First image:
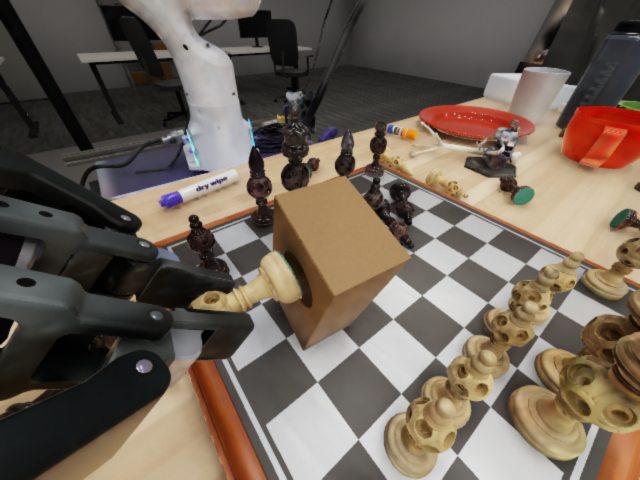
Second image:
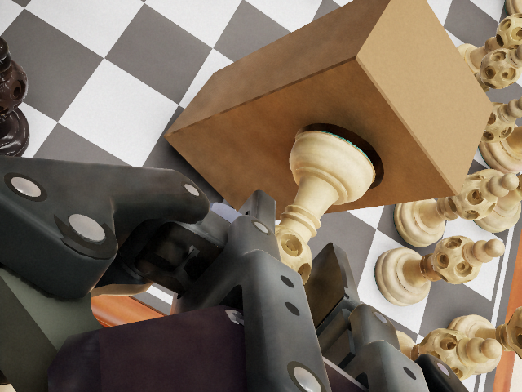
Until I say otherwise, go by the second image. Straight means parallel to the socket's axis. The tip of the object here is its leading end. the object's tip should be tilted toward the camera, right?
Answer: no
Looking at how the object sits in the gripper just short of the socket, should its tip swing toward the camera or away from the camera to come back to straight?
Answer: Its tip should swing 8° away from the camera.
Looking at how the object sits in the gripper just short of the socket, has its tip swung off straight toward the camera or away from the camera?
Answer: Its tip has swung 8° toward the camera.
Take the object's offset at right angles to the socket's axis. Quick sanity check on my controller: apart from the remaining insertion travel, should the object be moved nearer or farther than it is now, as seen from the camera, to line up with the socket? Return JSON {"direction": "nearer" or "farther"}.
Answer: {"direction": "farther"}
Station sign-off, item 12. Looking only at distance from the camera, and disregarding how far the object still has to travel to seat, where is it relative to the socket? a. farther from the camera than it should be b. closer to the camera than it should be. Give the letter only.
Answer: b
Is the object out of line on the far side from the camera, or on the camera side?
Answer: On the camera side, 5 mm.
